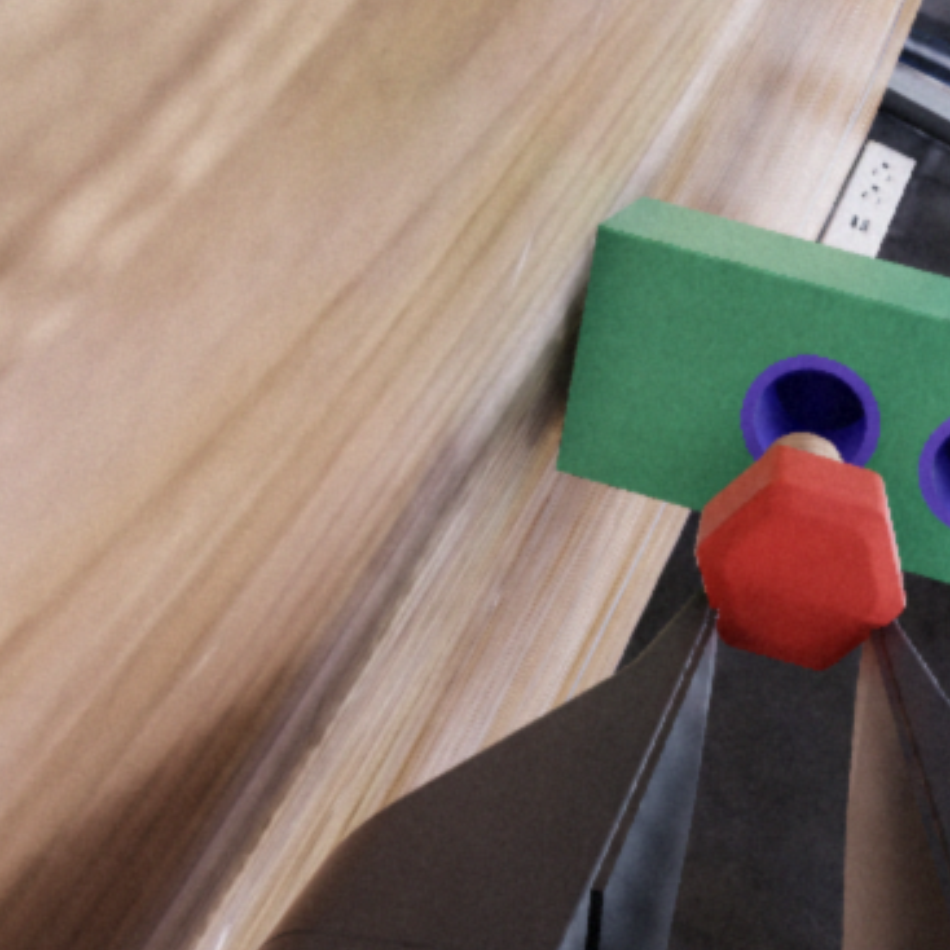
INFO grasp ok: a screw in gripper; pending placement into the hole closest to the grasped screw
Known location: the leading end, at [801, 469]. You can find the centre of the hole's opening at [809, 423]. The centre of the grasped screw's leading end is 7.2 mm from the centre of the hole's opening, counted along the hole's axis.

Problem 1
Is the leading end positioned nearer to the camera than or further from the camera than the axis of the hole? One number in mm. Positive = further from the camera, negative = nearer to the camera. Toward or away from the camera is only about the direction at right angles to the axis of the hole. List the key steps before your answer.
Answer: Leading end at [801, 469], hole at [809, 423]
Gap along the axis ≈ 7.2 mm
Pushed straight in, it lands at [807, 452]
Its miss has a component of 27.9 px further from the camera
Scale that way ≈ 6.29 px/mm
Offset = 27.9 / 6.29 = 4.4 mm
Final answer: 4.4
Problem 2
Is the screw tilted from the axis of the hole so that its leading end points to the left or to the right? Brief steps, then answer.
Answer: Leading end at [801, 469]
30 mm back along its center line: [800, 566]
If it were straight, that would be at [768, 558]
The difference has a component of 32.7 px to the right
At about 8.22 px/mm, that's 32.7 / 8.22 = 4.0 mm
Its back end leans asin(4.0 / 30) = 8° that way, so its leading end points to the left
Final answer: left
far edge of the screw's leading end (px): [787, 505]
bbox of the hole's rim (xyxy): [753, 368, 866, 475]
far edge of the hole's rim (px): [791, 472]
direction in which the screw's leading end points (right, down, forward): [0.06, -0.42, 0.90]
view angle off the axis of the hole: 20 degrees
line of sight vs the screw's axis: 23 degrees
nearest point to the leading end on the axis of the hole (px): [803, 439]
